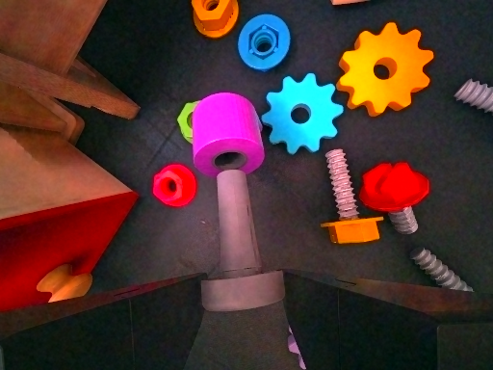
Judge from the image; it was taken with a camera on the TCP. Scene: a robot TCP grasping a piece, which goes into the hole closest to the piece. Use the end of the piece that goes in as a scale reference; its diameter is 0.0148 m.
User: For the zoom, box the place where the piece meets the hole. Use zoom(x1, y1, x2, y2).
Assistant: zoom(150, 150, 360, 360)
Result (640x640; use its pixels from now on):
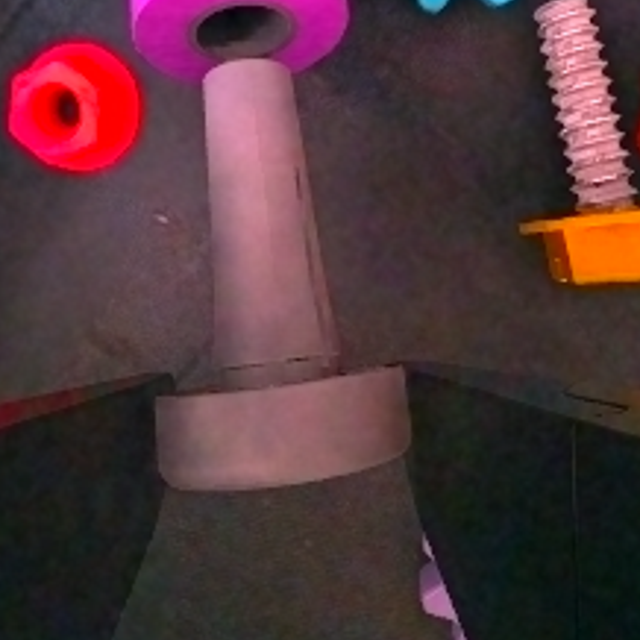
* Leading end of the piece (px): (247, 76)
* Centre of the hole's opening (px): (243, 33)
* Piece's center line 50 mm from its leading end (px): (284, 418)
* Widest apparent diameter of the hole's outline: 94 px
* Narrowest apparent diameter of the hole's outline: 52 px
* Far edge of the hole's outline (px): (246, 57)
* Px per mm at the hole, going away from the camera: 3.4
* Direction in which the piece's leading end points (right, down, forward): [-0.12, -0.92, 0.37]
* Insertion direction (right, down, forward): [-0.14, -0.88, 0.45]
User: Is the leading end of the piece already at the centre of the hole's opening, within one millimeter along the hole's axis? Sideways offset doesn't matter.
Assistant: No
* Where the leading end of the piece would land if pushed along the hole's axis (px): (242, 39)
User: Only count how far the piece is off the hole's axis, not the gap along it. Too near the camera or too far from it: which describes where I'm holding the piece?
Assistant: Too far from it.
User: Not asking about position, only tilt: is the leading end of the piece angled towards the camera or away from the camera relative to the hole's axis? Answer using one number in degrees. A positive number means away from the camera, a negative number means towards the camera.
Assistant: -5
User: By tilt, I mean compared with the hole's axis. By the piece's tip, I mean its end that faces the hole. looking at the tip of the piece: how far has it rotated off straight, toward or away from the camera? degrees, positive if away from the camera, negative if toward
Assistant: -5°
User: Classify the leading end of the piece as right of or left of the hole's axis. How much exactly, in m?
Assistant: Left, 0.0002 m
